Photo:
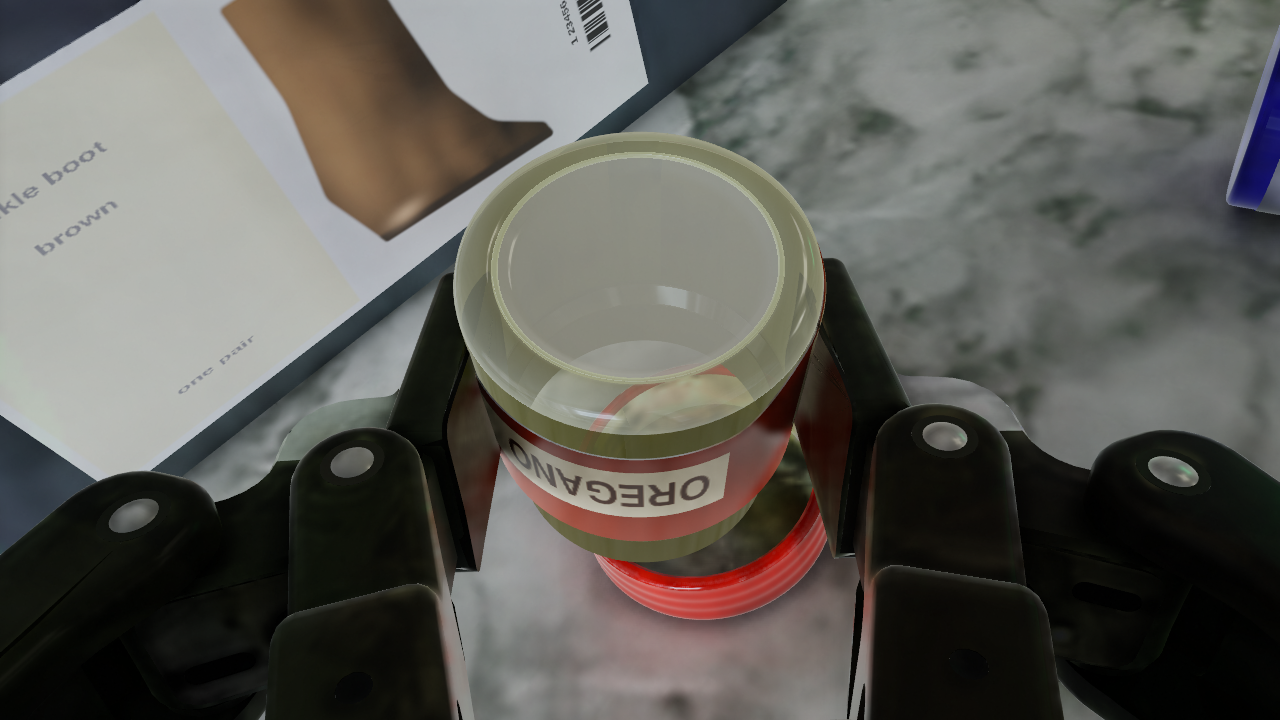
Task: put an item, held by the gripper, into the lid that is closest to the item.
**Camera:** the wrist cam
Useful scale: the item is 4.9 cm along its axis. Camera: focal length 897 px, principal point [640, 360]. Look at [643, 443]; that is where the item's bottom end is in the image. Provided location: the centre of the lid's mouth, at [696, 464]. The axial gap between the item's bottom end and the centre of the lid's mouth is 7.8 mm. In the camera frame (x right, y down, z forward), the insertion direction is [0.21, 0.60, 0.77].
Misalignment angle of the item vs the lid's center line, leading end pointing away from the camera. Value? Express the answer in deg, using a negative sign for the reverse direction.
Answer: +8
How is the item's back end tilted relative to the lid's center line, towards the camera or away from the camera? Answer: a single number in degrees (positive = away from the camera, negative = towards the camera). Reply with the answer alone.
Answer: -8
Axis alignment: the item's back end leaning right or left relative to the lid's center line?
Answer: Right
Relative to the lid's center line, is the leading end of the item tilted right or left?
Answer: Left
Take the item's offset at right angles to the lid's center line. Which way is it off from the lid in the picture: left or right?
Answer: Left
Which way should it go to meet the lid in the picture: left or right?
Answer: Right
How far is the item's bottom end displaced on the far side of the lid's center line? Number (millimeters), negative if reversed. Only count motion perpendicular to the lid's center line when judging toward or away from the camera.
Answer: +2
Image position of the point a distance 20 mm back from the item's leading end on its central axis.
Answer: [641, 380]
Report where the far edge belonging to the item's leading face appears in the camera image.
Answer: [612, 344]
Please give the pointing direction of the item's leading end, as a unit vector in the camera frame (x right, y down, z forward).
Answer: [0.02, 0.53, 0.85]
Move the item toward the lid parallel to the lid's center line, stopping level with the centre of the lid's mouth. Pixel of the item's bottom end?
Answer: [653, 467]
